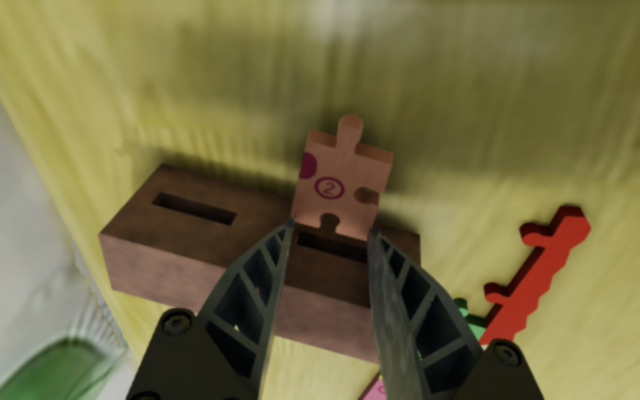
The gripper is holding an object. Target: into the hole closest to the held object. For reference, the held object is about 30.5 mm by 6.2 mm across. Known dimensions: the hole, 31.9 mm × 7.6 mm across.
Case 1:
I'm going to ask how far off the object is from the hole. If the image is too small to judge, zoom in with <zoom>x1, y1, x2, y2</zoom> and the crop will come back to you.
<zoom>210, 60, 440, 290</zoom>
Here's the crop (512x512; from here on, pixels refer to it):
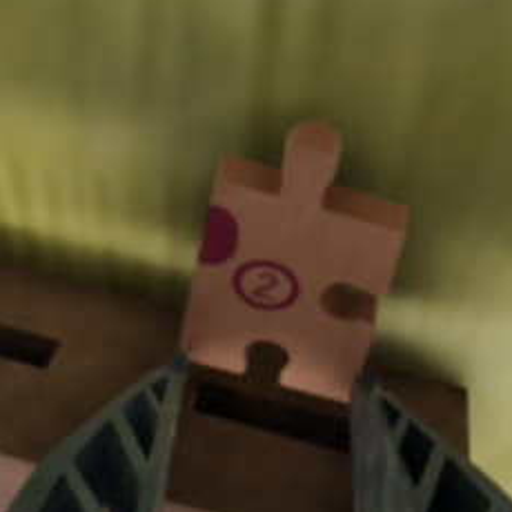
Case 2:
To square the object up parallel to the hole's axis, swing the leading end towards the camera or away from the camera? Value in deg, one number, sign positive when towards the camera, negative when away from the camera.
+6
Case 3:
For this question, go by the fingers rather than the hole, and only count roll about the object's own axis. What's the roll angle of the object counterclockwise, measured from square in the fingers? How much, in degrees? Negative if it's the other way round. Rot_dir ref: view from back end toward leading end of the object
-8
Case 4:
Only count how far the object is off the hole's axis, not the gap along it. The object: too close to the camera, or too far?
Too far
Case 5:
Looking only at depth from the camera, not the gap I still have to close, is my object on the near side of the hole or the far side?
It's on the far side.
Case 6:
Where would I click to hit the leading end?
(266, 367)
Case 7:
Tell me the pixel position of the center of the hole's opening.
(282, 418)
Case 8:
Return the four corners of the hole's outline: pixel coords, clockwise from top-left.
(199, 379), (371, 427), (368, 459), (189, 409)
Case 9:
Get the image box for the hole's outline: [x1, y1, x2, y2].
[189, 379, 371, 459]
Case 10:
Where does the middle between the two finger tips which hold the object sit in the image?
(274, 331)
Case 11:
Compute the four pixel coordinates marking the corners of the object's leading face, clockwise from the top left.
(184, 330), (353, 376), (350, 404), (175, 357)
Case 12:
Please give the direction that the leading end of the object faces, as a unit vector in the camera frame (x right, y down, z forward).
[-0.19, 0.67, 0.72]
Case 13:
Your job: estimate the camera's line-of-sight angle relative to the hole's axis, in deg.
43
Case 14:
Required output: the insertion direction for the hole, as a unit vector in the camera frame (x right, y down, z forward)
[-0.20, 0.73, 0.65]
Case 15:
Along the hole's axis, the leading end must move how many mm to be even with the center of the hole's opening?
8.6 mm
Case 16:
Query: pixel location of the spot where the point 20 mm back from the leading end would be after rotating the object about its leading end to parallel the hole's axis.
(293, 278)
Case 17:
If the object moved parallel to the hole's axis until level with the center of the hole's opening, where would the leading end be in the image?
(255, 400)
